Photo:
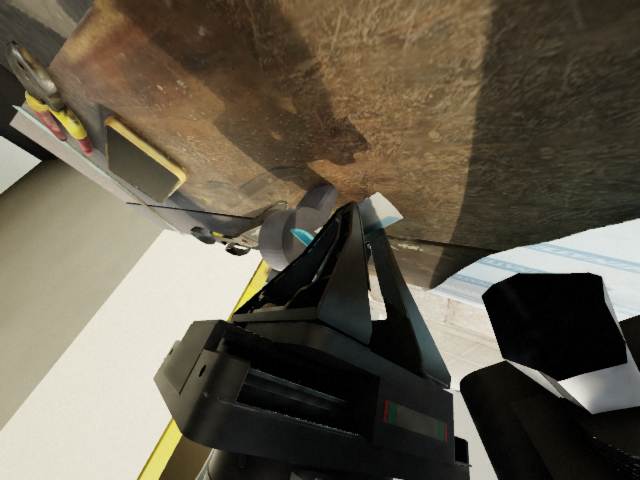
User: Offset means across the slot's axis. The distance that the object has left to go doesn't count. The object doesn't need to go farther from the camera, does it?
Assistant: No, it doesn't.

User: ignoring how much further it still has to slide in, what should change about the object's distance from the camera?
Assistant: make it closer

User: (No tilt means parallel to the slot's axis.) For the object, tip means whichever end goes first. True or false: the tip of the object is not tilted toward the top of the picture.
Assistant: True

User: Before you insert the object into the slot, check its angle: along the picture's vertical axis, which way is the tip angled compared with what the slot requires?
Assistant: Down
